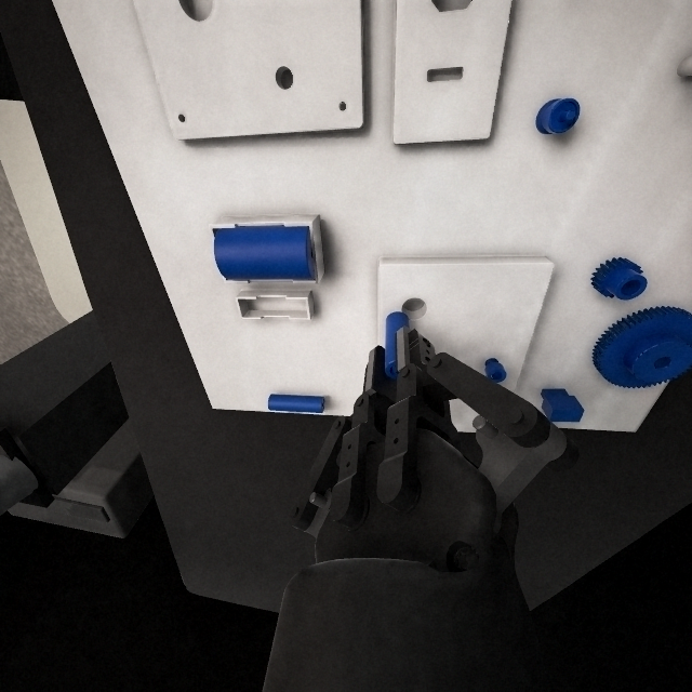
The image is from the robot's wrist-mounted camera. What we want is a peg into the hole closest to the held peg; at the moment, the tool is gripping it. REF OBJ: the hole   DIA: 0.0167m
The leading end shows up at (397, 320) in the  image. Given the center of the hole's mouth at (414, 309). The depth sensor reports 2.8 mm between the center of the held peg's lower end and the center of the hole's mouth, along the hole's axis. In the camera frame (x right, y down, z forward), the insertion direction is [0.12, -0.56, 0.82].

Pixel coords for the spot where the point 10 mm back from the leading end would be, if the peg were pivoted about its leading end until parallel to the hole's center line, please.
(397, 328)
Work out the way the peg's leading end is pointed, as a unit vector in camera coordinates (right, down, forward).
[0.10, -0.65, 0.75]
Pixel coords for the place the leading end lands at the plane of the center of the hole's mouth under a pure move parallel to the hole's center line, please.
(397, 319)
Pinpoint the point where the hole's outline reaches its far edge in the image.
(414, 320)
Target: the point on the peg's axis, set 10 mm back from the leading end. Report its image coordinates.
(397, 329)
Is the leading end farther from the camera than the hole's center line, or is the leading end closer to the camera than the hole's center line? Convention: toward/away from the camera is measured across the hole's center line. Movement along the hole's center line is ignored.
Farther
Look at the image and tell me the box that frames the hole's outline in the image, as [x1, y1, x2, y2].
[401, 298, 426, 320]
